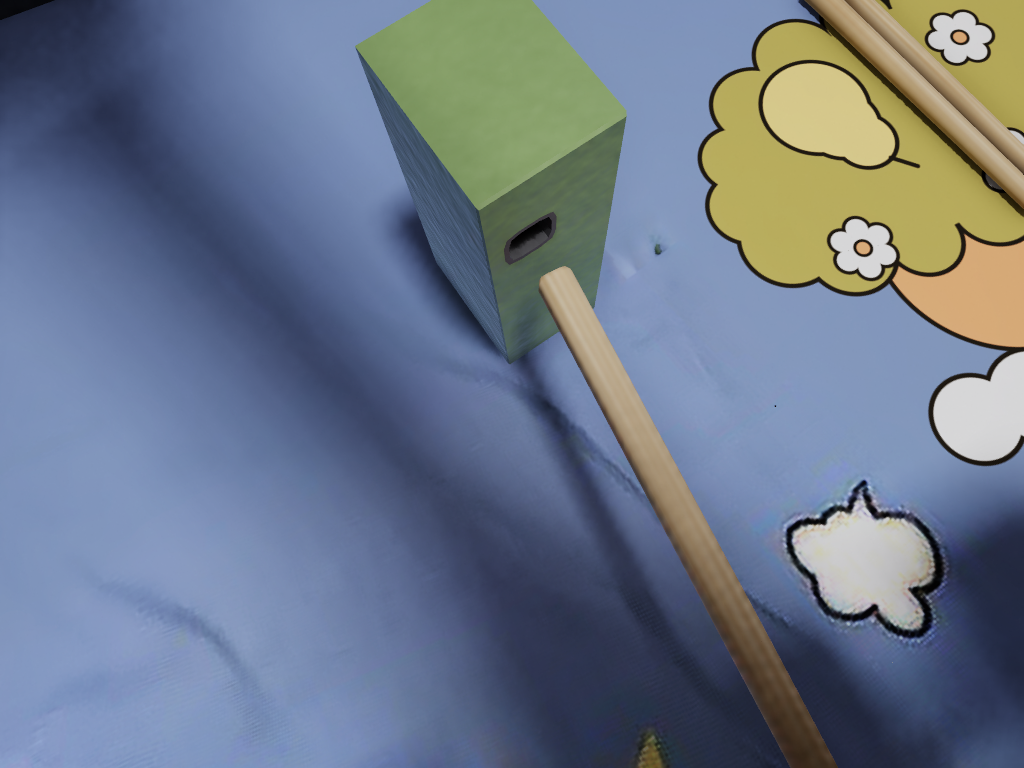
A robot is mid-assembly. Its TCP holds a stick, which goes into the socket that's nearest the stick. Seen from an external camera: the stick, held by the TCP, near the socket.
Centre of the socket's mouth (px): (530, 239)
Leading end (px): (552, 275)
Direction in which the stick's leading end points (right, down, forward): [-0.44, -0.88, 0.19]
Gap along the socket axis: 6.5 mm
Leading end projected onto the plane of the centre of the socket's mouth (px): (531, 247)
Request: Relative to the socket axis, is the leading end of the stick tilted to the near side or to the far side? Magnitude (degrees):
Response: 2° to the near side
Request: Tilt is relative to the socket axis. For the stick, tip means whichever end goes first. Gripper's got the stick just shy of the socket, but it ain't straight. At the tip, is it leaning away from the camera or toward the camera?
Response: Toward
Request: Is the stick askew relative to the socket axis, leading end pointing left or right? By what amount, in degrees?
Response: 9° right
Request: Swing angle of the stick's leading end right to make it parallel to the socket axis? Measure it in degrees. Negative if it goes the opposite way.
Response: -9
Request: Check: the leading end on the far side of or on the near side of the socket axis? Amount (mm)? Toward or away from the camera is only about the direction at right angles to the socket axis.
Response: 3.3 mm to the far side
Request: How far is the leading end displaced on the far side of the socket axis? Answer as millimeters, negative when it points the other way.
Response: 3.3
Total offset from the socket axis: 3.4 mm
